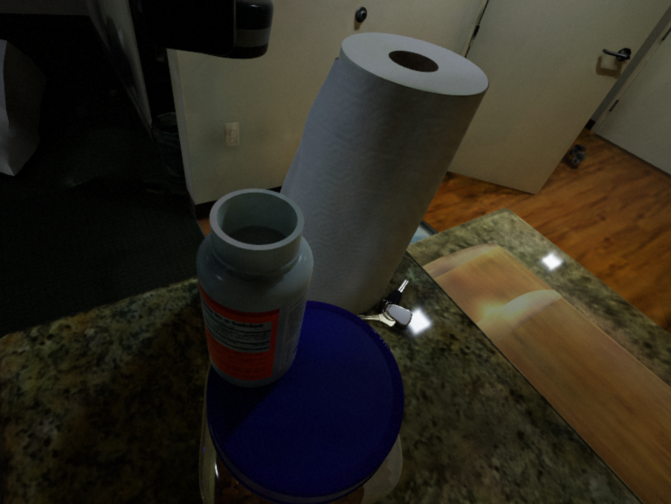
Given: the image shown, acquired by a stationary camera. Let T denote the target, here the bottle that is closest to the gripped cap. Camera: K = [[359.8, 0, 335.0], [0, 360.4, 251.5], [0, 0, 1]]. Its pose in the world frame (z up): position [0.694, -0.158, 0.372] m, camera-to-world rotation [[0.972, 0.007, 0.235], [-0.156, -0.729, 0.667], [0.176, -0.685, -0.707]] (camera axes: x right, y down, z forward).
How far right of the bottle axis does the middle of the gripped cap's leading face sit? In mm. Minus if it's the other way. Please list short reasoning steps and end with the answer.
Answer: Lower end at [205, 32], bottle at [258, 216]
Gap along the axis ≈ 56.0 mm
Pushed straight on, it lands at [215, 180]
Its miss has a component of 41.4 px left
Scale that way ≈ 2.54 px/mm
Offset = 41.4 / 2.54 = 16.3 mm
Answer: -16.3
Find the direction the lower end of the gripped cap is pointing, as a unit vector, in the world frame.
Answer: [-0.13, -0.02, -0.99]
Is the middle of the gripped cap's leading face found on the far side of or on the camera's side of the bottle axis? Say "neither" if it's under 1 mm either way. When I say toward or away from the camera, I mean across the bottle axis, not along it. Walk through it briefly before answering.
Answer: Lower end at [205, 32], bottle at [258, 216]
Gap along the axis ≈ 56.0 mm
Pushed straight on, it lands at [215, 180]
Its miss has a component of 35.9 px away from the camera
Scale that way ≈ 1.55 px/mm
Offset = 35.9 / 1.55 = 23.2 mm
Answer: far side
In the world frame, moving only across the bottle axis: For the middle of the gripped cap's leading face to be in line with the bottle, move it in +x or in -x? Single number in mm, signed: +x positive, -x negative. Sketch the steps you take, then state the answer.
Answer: Move right ≈ 16.3 mm, along [1.00, 0.04, 0.00]
Move away from the camera ≈ -23.2 mm, along [-0.04, 1.00, 0.00]
x: 16.3 × 1.0 + -23.2 × -0.04 = 17.2 mm
Answer: +17.2
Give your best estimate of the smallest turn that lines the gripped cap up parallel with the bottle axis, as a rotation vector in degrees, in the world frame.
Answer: [1, -8, 0]
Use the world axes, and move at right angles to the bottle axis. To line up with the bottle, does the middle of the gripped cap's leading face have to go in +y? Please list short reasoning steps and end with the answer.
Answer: Move right ≈ 16.3 mm, along [1.00, 0.04, 0.00]
Move away from the camera ≈ -23.2 mm, along [-0.04, 1.00, 0.00]
y: 16.3 × 0.04 + -23.2 × 1.0 = -22.5 mm
Answer: no
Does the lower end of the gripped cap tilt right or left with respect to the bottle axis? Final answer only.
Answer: left
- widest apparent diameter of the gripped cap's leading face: 137 px
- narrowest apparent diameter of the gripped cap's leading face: 39 px
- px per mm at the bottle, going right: 2.6
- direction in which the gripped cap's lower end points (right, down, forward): [-0.30, 0.69, 0.66]
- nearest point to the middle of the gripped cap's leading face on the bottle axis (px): [262, 66]
